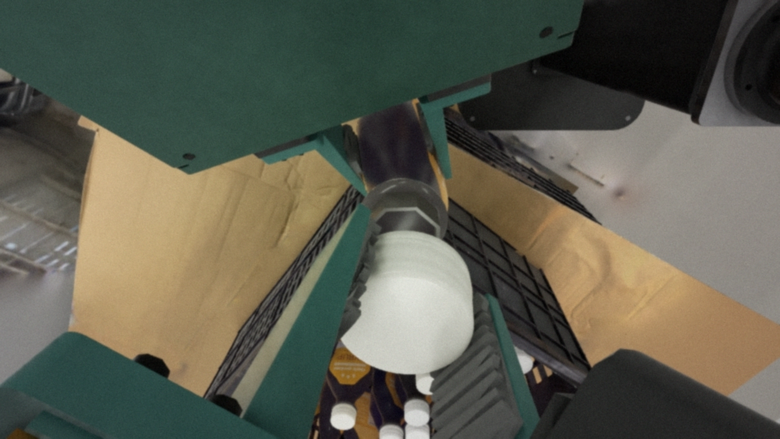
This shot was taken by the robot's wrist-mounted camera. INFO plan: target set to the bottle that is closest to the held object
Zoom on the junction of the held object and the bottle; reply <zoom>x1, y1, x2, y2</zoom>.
<zoom>290, 120, 530, 360</zoom>
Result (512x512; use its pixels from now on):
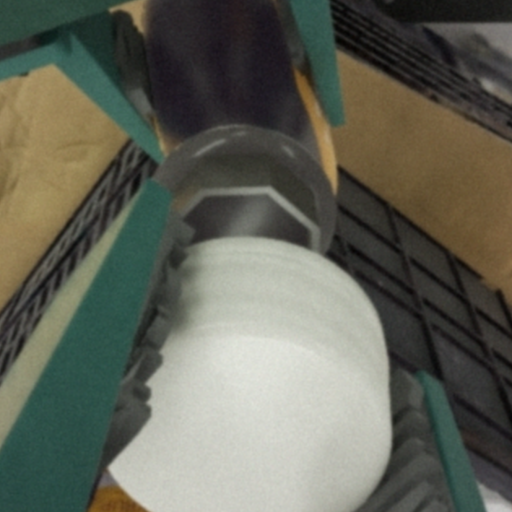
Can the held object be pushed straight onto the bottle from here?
No. Tilt the held object's tail end 4 deg right and 3 deg closer to the camera, pivoting on its leading end. Move the held object 2 mm left and 7 mm farther from the camera. Then slide it straight on.
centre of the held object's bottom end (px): (250, 347)
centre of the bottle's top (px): (239, 260)
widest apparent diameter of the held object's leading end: 264 px
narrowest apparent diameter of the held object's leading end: 208 px
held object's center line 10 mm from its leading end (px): (244, 395)
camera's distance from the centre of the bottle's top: 15.4 cm
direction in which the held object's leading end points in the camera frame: [0.11, -0.49, 0.87]
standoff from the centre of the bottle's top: 37 mm
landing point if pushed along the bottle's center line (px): (251, 226)
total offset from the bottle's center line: 7 mm
